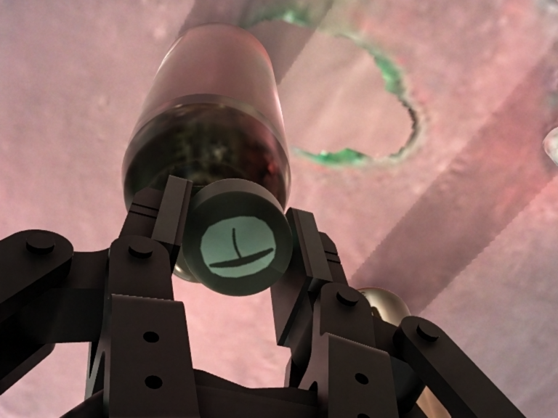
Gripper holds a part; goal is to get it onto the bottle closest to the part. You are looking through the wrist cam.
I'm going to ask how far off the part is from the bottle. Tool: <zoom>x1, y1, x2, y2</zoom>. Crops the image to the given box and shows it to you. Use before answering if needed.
<zoom>140, 100, 370, 330</zoom>
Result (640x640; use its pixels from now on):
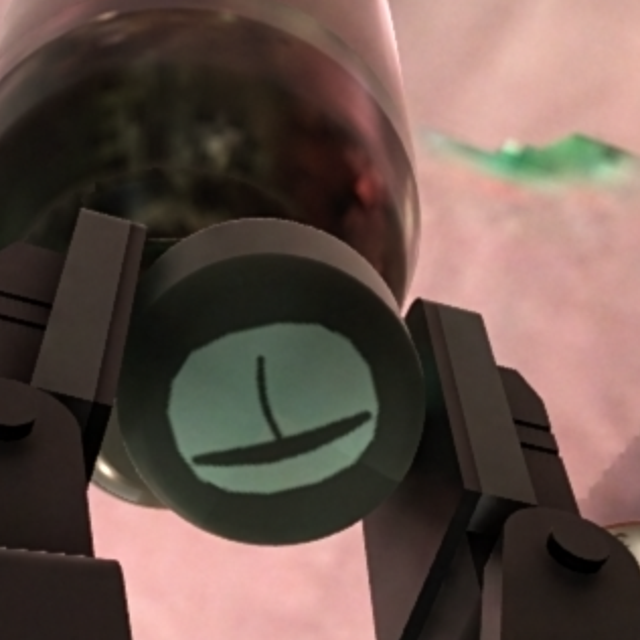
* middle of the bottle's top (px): (165, 435)
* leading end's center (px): (263, 354)
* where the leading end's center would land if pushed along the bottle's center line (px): (264, 324)
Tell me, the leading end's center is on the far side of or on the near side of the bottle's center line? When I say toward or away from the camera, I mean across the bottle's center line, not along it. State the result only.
near side
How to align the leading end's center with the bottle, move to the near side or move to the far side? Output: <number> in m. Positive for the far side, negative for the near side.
0.0149
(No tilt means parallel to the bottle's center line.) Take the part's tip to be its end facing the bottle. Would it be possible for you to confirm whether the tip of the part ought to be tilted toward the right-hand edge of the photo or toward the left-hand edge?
It ought to be tilted toward the right-hand edge.
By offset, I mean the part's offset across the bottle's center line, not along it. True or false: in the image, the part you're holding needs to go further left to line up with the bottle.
True
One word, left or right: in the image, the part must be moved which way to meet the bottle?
left
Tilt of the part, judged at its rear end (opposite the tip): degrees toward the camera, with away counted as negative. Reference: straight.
10.8°
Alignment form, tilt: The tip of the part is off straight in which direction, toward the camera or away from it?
The tip is off straight by 10.8° away from the camera.
